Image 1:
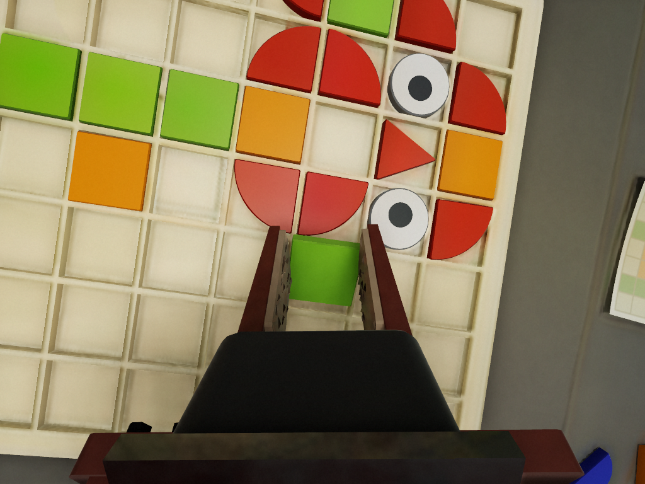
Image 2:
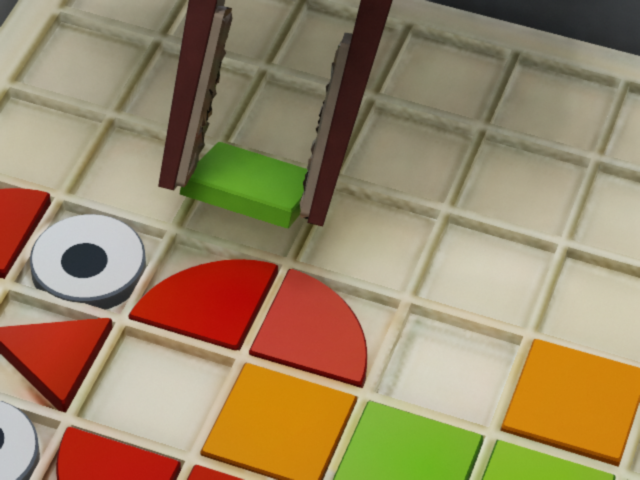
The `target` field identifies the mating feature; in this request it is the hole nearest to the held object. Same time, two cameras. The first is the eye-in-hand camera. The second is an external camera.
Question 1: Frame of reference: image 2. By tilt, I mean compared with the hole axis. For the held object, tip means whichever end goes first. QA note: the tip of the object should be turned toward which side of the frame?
Right
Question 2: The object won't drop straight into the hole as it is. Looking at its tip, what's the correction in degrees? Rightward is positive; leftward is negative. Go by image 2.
+12°
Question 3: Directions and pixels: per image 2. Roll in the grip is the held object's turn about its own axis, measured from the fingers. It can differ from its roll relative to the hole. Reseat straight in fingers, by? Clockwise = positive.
-10°
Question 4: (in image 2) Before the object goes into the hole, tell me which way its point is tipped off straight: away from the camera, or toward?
Toward
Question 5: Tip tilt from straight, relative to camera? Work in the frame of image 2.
24° toward the camera.
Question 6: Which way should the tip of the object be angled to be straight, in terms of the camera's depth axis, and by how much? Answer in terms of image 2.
Away from the camera, 24°
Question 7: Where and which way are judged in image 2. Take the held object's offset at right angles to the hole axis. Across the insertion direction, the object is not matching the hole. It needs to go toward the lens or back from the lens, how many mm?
Back from the lens, 5.4 mm.
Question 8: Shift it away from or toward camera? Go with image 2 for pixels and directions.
Away
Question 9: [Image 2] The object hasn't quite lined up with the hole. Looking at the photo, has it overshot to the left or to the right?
It has overshot to the left.
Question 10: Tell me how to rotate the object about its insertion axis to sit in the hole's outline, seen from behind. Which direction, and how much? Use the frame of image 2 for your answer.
Clockwise, 2 degrees
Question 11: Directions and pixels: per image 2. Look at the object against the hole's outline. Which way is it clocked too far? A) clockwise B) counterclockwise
B
